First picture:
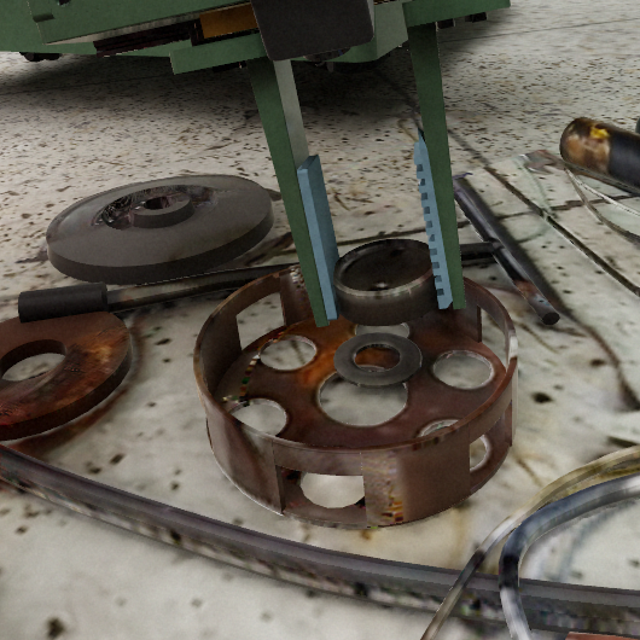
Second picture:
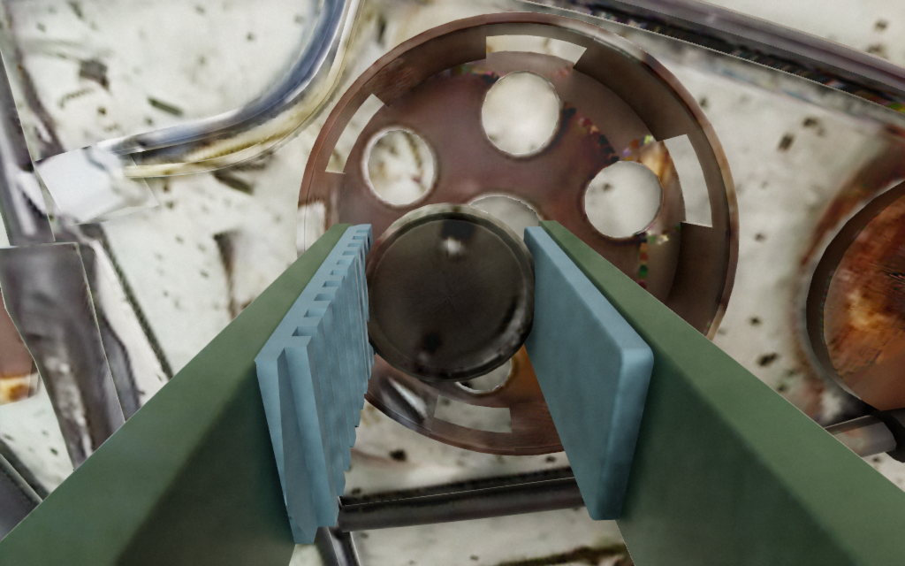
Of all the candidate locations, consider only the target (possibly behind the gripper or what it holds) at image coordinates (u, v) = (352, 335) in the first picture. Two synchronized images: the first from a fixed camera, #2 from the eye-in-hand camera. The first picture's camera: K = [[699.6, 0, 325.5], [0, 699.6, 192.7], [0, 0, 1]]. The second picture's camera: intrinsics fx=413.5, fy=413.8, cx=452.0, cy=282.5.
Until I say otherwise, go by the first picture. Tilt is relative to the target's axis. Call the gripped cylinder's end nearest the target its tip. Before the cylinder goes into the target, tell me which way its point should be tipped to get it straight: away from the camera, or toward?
Away
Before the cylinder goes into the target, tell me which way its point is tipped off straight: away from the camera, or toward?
Toward
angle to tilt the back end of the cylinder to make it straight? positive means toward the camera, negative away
+2°
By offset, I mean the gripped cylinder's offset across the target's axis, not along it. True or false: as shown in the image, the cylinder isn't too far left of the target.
True
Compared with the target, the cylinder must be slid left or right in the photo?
Left
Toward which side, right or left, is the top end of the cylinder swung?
left
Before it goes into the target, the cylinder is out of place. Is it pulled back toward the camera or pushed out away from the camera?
Pushed out
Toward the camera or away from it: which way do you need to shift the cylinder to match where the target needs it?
Toward
